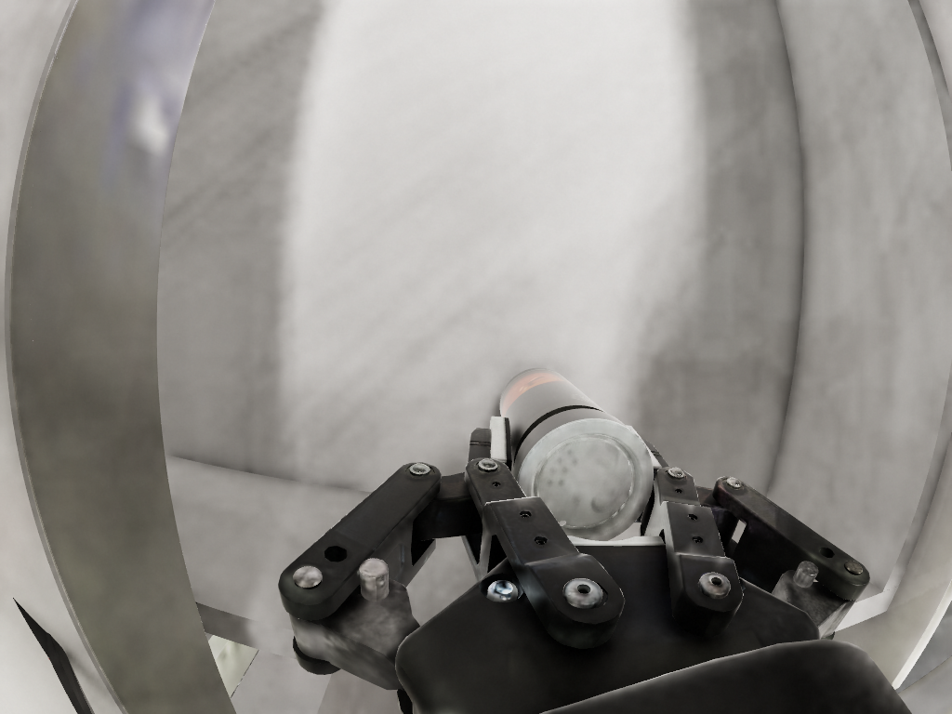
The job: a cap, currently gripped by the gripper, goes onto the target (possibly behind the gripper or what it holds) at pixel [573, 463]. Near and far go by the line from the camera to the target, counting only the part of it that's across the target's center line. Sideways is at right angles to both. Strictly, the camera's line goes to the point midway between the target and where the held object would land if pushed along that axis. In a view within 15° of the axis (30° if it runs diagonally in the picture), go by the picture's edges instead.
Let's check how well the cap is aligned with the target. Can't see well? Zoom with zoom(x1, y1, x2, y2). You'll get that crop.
zoom(450, 370, 650, 570)
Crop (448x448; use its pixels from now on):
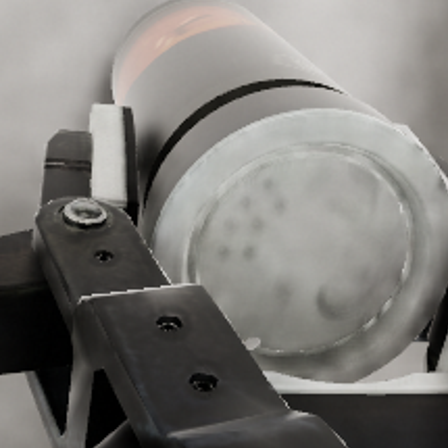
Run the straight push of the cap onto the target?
No. Shift the cap 2.1 mm away from the camera. Then guide it straight on.
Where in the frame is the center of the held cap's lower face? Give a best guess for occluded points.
(287, 227)
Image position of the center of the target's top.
(276, 208)
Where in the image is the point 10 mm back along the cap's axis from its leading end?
(303, 256)
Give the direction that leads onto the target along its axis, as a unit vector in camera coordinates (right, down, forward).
[0.00, -0.13, 0.99]
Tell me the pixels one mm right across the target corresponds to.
6.7
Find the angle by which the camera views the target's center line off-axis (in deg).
25°
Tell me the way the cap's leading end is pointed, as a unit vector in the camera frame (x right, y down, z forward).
[0.02, -0.12, 0.99]
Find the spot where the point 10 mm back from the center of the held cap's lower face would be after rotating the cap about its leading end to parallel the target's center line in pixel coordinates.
(304, 256)
